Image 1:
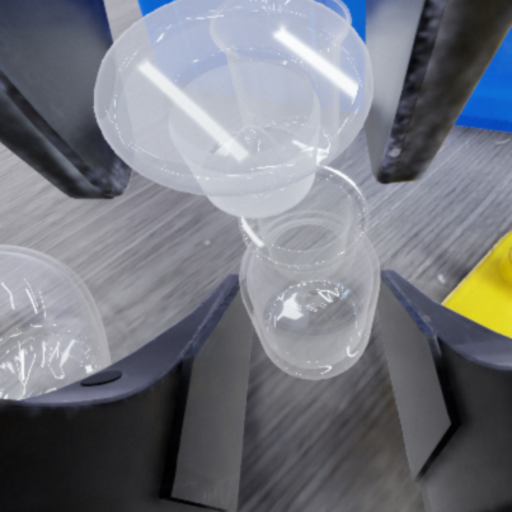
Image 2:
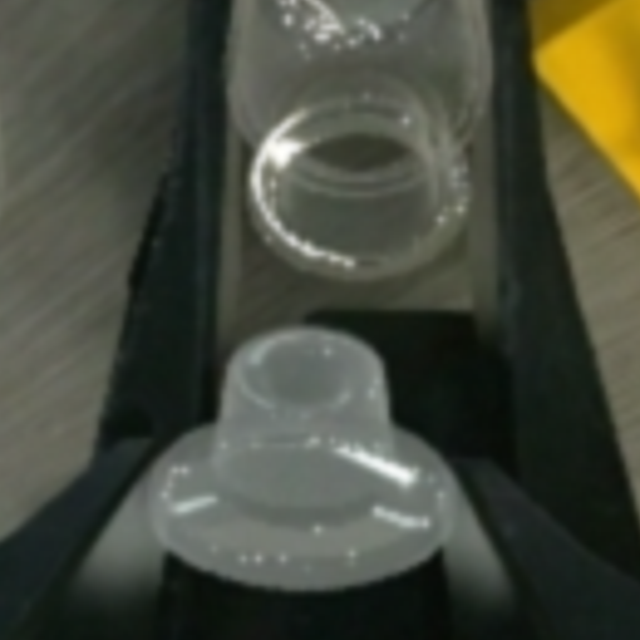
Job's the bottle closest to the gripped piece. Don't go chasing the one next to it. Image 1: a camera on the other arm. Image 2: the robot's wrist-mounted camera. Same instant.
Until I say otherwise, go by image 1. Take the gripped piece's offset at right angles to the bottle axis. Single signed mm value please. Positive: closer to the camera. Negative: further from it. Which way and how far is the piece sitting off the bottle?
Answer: 8.9
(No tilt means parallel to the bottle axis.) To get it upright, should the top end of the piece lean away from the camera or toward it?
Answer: away
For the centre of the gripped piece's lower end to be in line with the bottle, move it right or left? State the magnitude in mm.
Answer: 8.1 mm right
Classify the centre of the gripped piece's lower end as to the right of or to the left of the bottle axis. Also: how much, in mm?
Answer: 8.1 mm left
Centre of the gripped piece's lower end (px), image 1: (258, 169)
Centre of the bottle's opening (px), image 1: (303, 210)
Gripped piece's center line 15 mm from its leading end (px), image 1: (243, 108)
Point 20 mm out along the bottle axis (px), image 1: (297, 152)
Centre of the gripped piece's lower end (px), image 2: (305, 375)
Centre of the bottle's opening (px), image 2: (358, 202)
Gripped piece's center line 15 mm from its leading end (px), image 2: (303, 469)
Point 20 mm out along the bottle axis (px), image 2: (359, 296)
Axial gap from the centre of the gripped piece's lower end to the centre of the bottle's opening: 25.7 mm
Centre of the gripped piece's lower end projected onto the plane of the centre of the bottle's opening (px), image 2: (310, 250)
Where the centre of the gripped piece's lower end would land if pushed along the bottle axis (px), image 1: (275, 244)
